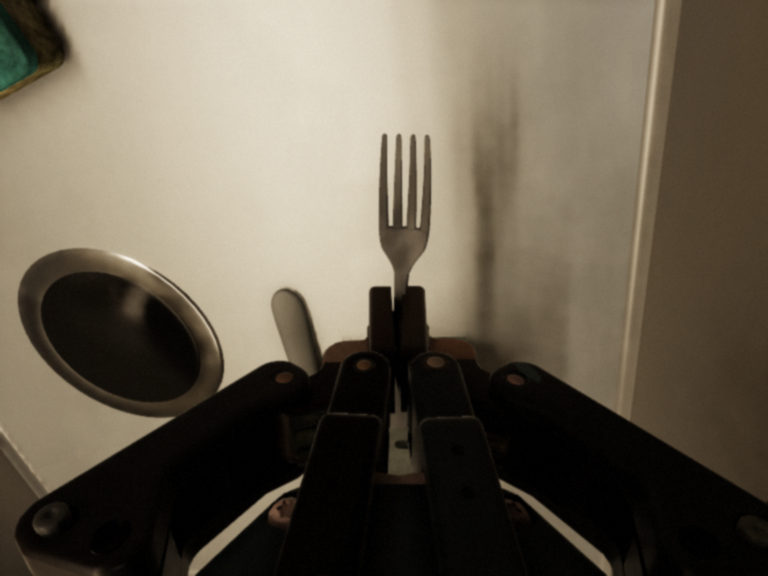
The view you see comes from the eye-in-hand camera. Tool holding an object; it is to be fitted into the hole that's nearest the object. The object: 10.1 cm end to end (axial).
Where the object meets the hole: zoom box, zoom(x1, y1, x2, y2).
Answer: zoom(330, 400, 450, 520)
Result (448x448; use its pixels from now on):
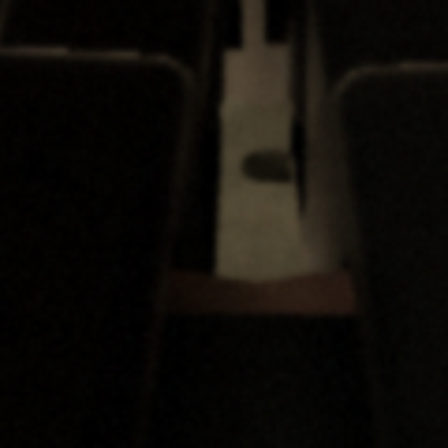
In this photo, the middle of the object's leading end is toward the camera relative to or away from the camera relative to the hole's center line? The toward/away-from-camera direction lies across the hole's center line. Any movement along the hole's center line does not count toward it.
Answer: Toward
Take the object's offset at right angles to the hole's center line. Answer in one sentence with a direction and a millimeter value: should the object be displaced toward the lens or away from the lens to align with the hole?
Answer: It should be displaced 3 mm away from the lens.
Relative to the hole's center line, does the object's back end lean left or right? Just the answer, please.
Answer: Right
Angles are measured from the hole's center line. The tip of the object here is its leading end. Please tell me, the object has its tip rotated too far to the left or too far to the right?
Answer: Too far to the left.
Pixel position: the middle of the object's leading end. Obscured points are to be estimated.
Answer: (256, 101)
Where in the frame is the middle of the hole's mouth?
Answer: (279, 166)
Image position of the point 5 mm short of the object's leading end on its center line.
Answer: (257, 60)
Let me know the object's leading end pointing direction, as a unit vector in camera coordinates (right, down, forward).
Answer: [0.00, 0.89, 0.46]
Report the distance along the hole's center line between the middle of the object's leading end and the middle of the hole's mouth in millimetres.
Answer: 12 mm
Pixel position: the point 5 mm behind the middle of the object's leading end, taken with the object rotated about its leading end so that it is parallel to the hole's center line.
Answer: (249, 63)
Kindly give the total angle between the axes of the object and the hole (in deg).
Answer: 10
